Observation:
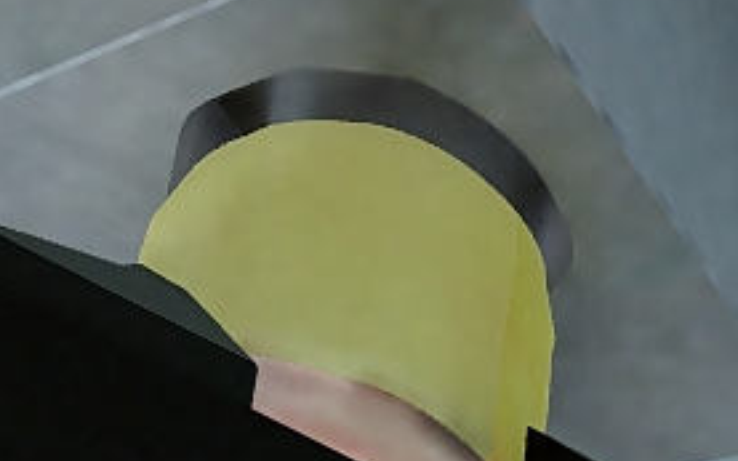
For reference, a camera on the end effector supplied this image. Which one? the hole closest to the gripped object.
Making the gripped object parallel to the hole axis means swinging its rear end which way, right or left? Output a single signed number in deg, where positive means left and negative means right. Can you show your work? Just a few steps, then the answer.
Leading end at (358, 239)
20 mm back along its center line: (319, 397)
If it were straight, that would be at (320, 398)
The difference has a component of 0.8 px left
At about 11.31 px/mm, that's 0.8 / 11.31 = 0.1 mm
Its rear end leans asin(0.1 / 20) = 0° that way
Answer: 0
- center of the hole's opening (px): (364, 219)
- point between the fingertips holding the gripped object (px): (284, 392)
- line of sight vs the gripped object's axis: 46 deg
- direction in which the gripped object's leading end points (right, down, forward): [0.24, -0.65, 0.73]
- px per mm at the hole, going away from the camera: 7.1
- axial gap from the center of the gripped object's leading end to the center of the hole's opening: 2.3 mm
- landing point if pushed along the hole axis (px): (362, 222)
